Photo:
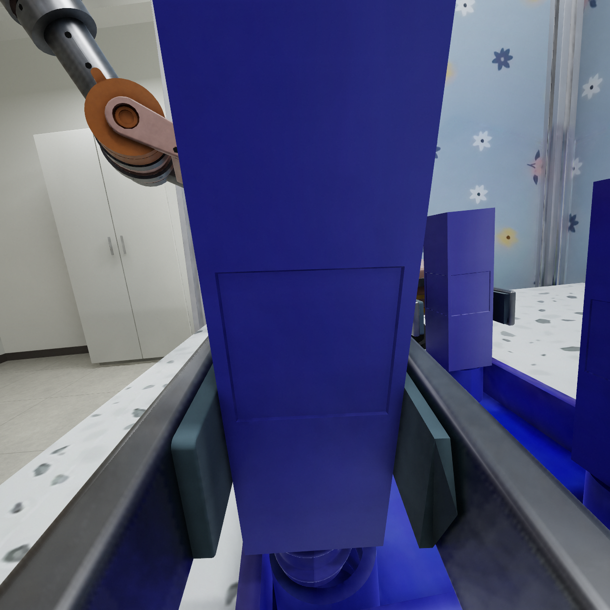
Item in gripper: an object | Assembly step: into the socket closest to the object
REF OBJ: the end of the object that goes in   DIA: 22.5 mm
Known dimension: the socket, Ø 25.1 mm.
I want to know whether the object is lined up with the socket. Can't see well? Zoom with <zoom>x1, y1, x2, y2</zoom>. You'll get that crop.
<zoom>130, 230, 510, 610</zoom>
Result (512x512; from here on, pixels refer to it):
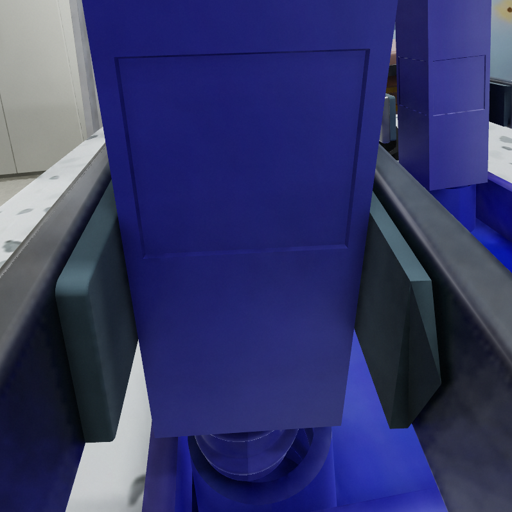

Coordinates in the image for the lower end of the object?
(244, 423)

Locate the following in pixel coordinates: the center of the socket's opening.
(258, 421)

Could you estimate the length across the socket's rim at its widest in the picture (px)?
111 px

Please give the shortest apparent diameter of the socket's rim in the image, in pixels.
106 px

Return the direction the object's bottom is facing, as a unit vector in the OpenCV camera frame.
[0.02, 0.92, 0.39]

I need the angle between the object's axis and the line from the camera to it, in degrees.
28°

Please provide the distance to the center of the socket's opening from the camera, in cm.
11.8 cm

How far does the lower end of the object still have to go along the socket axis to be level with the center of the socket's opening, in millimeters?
4.2 mm

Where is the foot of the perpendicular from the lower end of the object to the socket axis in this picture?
(256, 405)

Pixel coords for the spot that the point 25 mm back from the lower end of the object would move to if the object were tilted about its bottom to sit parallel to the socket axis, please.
(232, 324)

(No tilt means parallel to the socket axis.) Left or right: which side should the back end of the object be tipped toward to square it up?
Left

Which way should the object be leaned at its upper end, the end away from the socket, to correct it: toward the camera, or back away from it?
Back away from it

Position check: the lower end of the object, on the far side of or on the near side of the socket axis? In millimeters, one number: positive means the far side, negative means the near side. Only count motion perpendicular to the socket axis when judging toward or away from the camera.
-3.7
